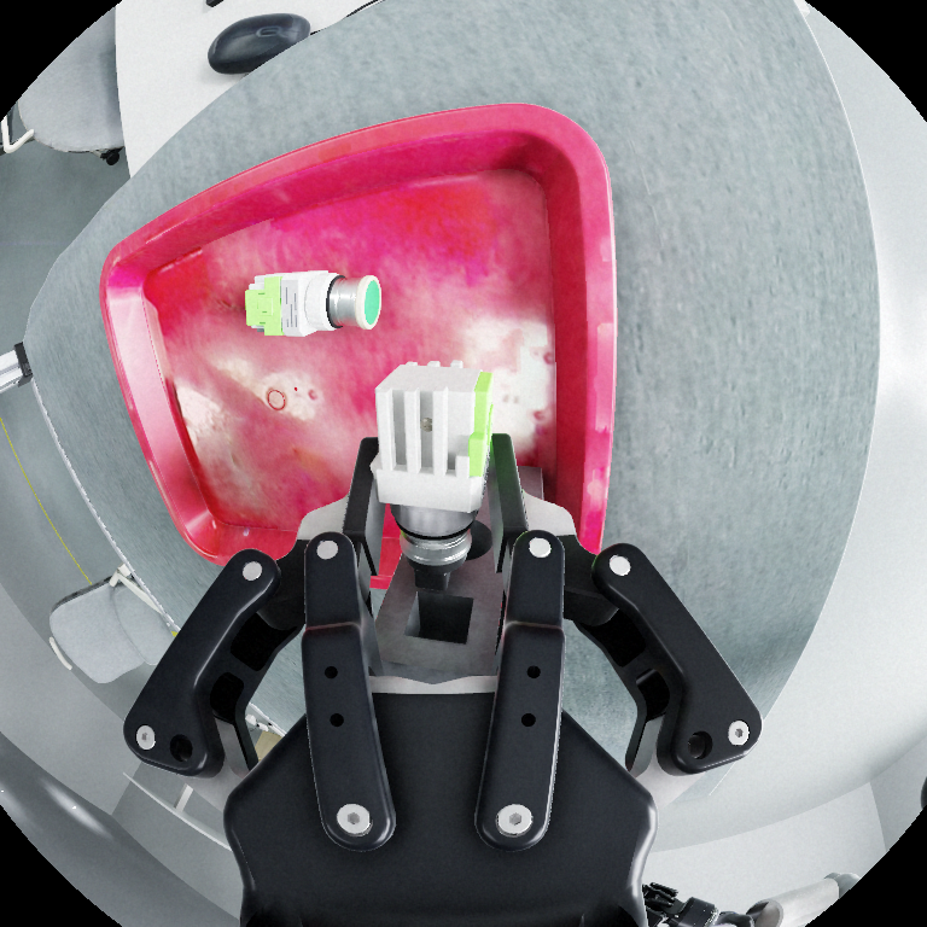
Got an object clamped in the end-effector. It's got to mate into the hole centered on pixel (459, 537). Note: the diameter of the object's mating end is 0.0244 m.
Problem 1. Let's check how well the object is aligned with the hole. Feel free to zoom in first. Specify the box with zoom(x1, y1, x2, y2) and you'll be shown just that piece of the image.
zoom(200, 220, 660, 680)
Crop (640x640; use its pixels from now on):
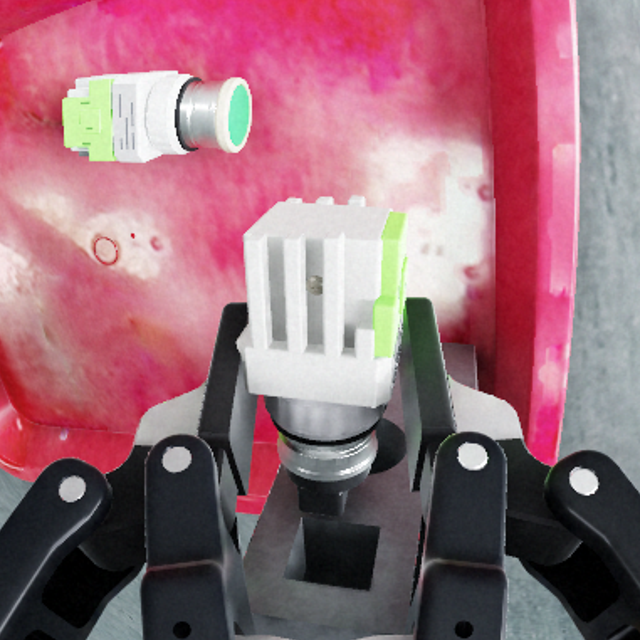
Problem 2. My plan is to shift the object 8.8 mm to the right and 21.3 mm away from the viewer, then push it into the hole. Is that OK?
Yes. It's already straight, so go ahead.
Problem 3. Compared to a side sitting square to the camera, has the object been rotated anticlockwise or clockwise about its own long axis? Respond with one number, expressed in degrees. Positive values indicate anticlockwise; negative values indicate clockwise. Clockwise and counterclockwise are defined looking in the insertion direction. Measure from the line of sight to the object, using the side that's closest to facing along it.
-12
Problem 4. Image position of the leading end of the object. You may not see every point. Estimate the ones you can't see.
(328, 487)
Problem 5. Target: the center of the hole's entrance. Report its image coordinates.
(360, 442)
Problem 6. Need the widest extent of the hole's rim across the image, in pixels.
96 px
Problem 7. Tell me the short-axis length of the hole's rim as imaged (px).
61 px
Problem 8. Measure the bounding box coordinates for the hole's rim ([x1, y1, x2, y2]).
[311, 414, 407, 475]
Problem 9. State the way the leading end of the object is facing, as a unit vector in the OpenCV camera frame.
[-0.03, 0.87, 0.50]
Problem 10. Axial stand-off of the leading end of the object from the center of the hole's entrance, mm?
2.3 mm
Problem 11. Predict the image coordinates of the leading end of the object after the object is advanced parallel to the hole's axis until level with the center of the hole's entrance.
(328, 493)
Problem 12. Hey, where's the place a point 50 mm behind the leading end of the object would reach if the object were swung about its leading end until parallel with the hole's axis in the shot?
(324, 313)
